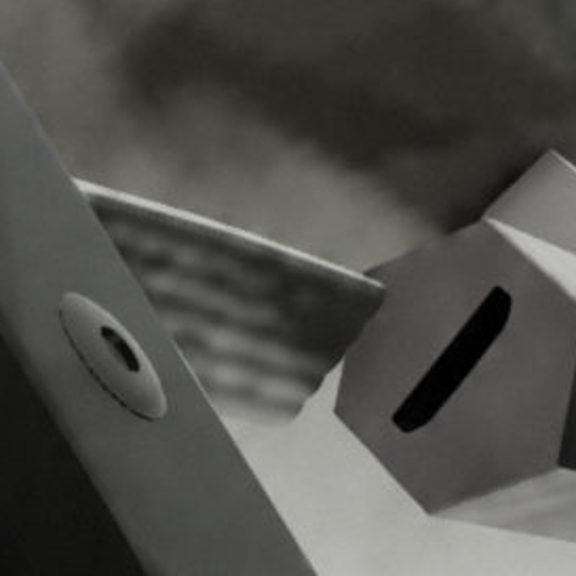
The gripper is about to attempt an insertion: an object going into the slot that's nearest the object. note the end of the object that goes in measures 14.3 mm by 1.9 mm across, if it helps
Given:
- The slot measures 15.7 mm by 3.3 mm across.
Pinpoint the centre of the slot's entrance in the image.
(455, 363)
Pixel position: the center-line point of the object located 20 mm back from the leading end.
(228, 325)
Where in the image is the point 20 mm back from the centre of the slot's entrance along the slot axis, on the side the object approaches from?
(335, 327)
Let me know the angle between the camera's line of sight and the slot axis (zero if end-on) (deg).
29.7 deg
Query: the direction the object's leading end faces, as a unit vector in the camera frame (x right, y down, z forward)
[0.47, 0.26, 0.84]
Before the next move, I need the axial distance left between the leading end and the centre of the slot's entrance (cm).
2.1 cm
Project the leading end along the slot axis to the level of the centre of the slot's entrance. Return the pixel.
(463, 395)
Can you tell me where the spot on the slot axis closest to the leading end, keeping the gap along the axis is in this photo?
(326, 324)
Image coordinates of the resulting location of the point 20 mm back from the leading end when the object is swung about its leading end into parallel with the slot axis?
(188, 317)
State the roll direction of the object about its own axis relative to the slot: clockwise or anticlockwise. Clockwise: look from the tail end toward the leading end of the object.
anticlockwise
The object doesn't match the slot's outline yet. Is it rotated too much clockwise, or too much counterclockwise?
It's rotated too much counterclockwise.
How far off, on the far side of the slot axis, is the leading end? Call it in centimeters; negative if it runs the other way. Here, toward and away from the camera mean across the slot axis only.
-0.2
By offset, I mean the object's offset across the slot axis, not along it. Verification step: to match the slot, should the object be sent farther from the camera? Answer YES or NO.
YES
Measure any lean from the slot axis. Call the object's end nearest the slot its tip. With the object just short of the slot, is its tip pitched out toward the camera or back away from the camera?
Back away from the camera
